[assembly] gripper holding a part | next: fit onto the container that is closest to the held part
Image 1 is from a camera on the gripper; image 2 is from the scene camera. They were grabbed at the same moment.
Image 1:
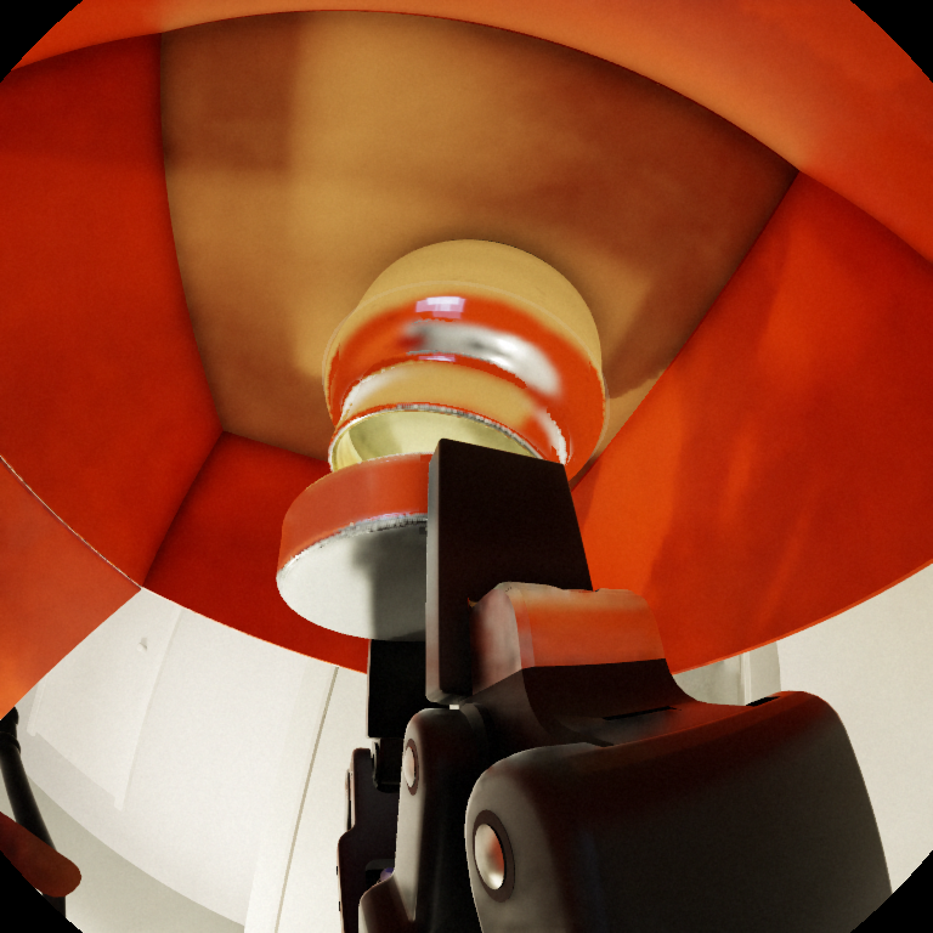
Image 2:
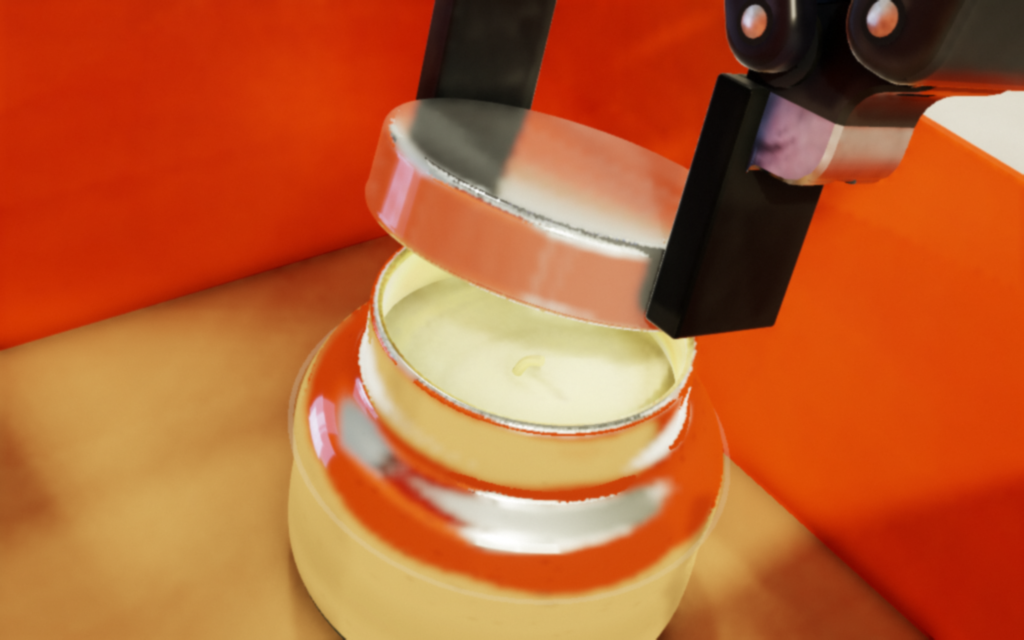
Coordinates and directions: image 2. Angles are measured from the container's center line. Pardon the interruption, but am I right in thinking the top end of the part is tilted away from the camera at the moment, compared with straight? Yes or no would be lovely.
Yes
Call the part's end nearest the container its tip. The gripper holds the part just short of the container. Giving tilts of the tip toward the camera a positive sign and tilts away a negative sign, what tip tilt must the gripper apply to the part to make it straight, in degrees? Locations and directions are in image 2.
-15°
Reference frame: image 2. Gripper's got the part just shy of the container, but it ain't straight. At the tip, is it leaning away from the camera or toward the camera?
Toward
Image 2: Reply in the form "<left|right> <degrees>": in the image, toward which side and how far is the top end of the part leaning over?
right 6
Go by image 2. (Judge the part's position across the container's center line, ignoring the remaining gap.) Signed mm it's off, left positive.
1 mm
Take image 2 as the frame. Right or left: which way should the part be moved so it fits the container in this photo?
right
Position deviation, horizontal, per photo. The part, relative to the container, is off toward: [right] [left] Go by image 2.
Left
